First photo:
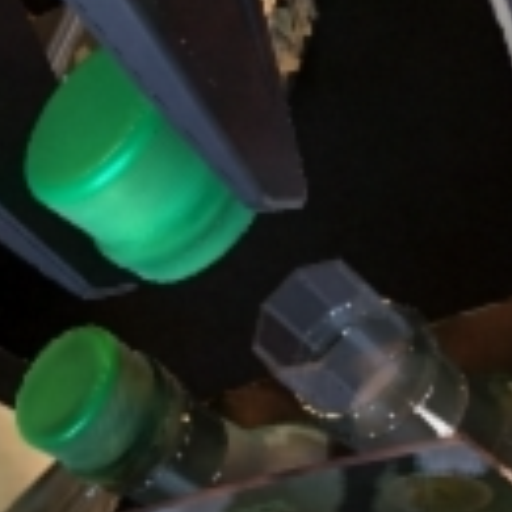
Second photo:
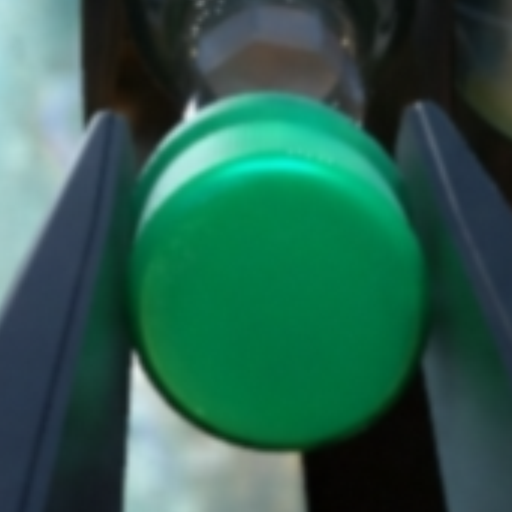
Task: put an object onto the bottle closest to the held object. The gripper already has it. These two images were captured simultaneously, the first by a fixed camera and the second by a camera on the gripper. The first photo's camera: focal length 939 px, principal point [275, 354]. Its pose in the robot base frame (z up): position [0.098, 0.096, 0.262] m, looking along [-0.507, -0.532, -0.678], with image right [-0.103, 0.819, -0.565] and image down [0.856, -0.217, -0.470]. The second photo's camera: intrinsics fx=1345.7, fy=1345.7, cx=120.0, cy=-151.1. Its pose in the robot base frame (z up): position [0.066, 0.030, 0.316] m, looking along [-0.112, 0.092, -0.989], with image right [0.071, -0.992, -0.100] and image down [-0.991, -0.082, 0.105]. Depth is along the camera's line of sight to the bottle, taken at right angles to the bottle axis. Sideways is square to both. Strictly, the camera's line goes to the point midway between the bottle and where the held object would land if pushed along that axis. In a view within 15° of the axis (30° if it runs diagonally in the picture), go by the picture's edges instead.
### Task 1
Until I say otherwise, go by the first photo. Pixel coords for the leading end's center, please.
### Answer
[197, 199]
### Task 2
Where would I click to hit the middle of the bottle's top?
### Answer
[307, 316]
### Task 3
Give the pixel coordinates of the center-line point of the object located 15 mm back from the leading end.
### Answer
[118, 133]
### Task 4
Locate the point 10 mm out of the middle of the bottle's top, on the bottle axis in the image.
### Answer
[270, 282]
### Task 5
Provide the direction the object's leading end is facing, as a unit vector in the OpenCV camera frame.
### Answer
[0.59, 0.43, 0.69]
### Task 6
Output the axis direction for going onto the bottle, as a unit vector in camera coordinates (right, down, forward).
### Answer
[0.57, 0.47, 0.68]
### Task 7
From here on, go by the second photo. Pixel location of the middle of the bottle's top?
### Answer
[273, 117]
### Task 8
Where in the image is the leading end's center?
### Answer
[269, 225]
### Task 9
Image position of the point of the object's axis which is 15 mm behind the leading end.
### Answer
[275, 287]
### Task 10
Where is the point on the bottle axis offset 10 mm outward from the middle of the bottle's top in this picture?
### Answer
[274, 145]
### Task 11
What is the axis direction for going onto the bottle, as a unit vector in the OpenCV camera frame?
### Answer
[0.10, -0.10, 0.99]
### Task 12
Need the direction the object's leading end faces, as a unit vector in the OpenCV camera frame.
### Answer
[0.08, -0.07, 0.99]
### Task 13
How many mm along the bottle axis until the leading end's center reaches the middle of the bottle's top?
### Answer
29 mm
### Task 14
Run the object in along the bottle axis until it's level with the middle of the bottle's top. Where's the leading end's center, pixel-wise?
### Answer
[266, 130]
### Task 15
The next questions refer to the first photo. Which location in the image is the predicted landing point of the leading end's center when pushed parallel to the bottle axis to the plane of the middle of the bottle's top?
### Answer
[311, 306]
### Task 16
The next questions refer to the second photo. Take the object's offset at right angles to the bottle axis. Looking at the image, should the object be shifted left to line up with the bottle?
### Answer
No
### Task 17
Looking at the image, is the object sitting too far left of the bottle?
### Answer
Yes
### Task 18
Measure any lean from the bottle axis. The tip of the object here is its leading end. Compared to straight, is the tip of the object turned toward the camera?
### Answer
No
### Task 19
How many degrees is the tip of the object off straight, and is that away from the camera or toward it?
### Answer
2°, away from the camera
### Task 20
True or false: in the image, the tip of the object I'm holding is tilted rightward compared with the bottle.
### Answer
False
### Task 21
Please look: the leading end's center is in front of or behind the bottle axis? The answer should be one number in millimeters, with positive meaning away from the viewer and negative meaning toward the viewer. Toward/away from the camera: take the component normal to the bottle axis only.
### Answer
2
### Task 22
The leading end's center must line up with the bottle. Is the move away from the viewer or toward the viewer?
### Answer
toward
